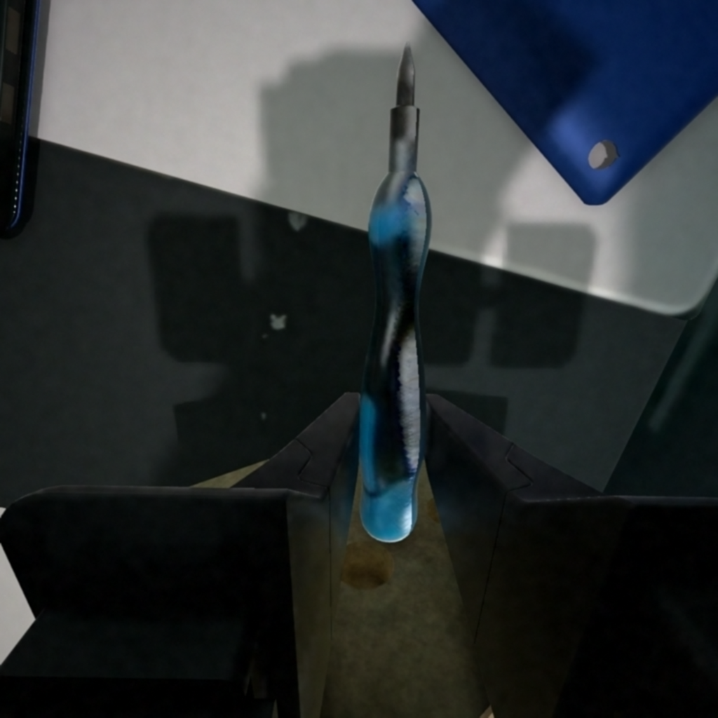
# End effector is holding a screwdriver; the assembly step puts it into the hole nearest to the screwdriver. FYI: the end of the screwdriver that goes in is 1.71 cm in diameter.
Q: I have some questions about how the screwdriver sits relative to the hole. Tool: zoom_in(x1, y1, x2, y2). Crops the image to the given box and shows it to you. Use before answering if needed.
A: zoom_in(200, 280, 590, 670)
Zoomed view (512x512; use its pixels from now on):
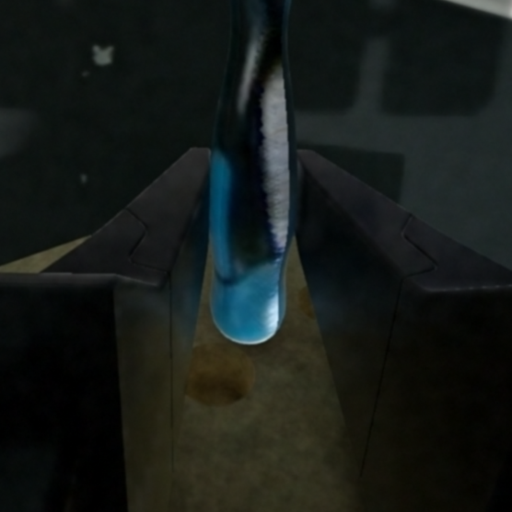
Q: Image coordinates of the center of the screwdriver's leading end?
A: (246, 324)
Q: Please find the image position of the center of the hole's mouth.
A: (215, 371)
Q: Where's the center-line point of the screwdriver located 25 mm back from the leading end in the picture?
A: (250, 233)
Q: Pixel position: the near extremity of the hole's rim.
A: (213, 405)
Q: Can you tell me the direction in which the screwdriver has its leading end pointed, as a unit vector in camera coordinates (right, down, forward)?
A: [-0.01, 0.93, 0.36]
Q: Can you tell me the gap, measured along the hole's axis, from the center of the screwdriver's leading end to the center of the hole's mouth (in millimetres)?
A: 7.2
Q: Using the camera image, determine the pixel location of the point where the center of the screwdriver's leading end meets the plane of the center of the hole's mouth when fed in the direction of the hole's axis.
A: (245, 349)
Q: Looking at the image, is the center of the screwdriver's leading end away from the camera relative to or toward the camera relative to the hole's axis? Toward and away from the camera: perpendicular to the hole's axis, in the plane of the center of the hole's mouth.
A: away
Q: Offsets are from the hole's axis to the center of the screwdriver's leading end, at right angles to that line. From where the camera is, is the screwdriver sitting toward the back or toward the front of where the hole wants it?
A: back
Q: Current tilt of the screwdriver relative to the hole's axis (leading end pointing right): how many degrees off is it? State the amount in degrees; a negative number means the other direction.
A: -1
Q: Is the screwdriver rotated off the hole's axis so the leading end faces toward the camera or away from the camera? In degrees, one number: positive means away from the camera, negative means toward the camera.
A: 4
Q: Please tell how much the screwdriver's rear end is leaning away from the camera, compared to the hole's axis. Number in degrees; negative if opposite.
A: -4
